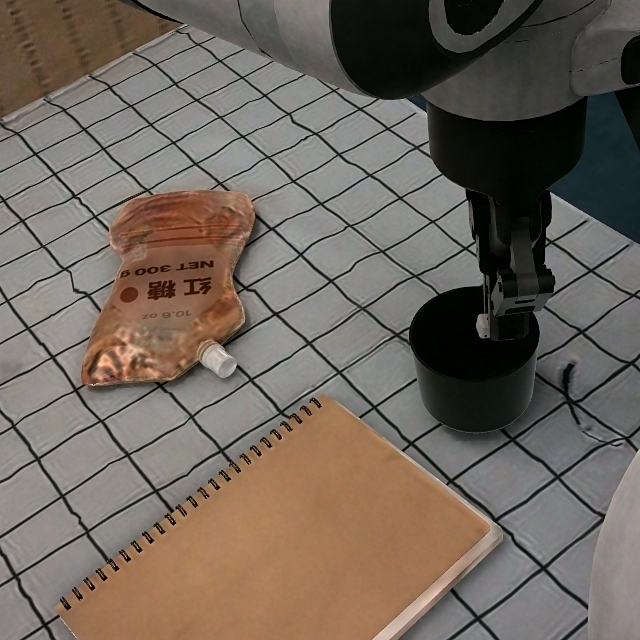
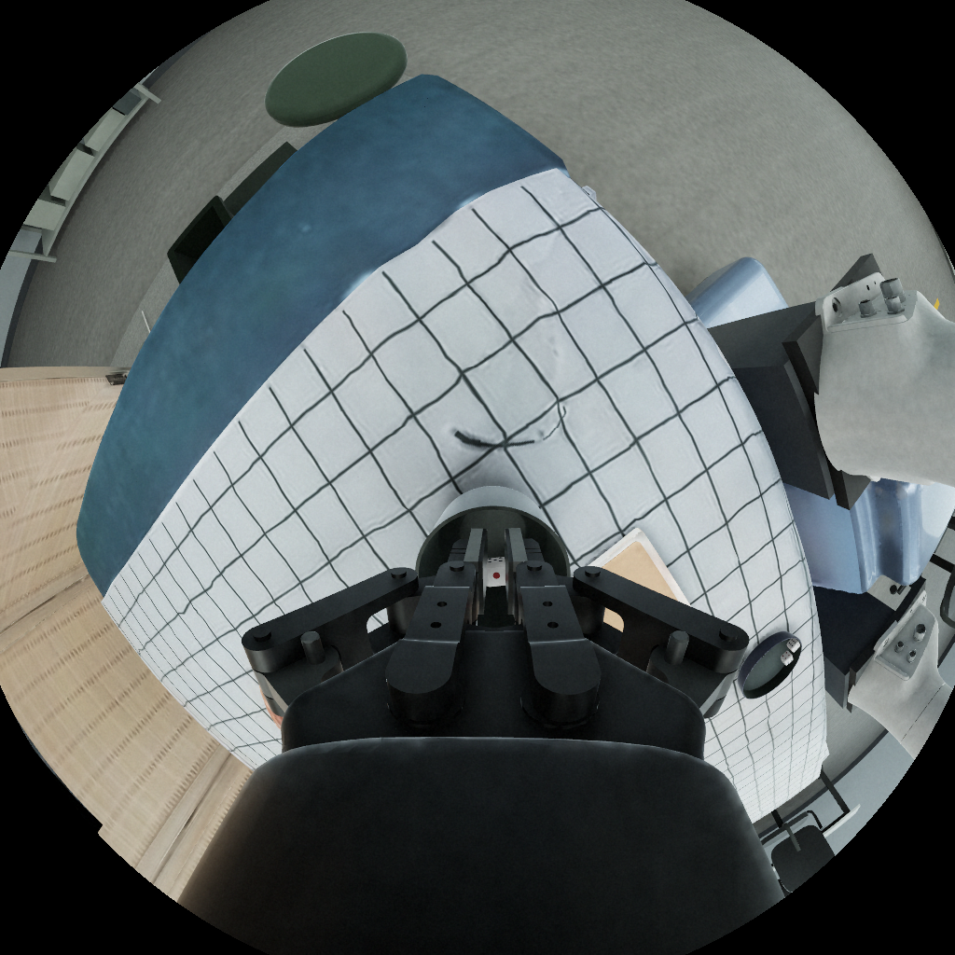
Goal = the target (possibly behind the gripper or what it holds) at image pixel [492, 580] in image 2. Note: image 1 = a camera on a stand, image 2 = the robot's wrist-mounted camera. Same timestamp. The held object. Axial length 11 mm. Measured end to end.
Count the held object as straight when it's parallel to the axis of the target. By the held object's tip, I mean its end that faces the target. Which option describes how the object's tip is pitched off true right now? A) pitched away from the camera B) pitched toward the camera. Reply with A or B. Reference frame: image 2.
A
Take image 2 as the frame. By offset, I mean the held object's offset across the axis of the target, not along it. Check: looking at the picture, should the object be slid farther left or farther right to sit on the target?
Farther left
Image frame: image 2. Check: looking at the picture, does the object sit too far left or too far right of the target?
Too far right
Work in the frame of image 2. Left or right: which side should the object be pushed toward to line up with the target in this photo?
left
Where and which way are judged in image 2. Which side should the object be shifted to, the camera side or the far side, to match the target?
The far side, 7.2 mm.
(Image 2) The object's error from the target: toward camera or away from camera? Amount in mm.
Toward camera, 7.2 mm.
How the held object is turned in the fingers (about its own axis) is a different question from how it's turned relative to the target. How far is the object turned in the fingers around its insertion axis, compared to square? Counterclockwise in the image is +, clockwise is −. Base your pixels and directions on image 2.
6°
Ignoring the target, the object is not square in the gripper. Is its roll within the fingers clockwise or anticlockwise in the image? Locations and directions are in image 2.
Anticlockwise
